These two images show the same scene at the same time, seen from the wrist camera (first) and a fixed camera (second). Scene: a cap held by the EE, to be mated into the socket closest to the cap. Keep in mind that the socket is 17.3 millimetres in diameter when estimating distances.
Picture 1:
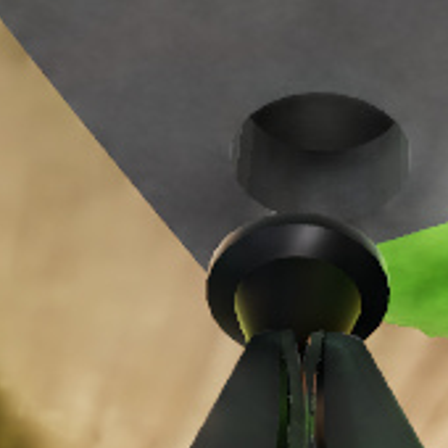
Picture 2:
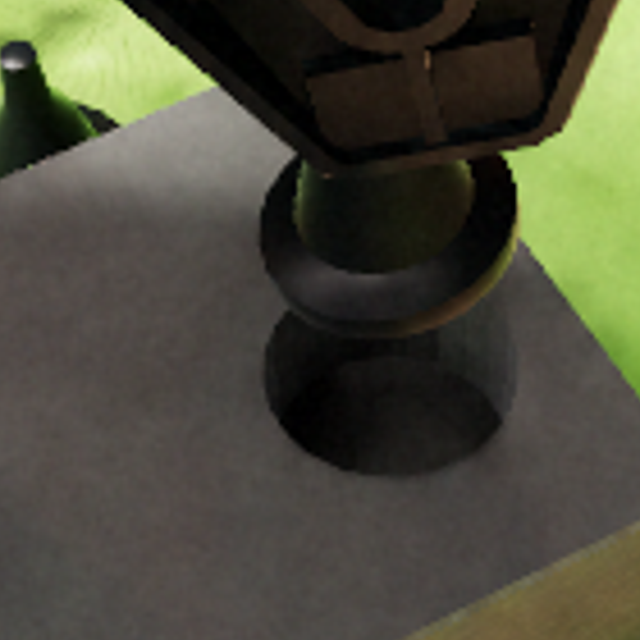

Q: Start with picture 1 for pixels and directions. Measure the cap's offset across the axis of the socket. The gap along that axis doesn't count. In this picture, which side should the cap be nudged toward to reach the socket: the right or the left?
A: It should be nudged toward the right.
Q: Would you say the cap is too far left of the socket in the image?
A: Yes
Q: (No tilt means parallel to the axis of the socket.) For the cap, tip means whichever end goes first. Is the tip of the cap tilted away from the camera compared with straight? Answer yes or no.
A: yes
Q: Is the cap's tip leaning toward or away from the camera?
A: It's leaning away from the camera.
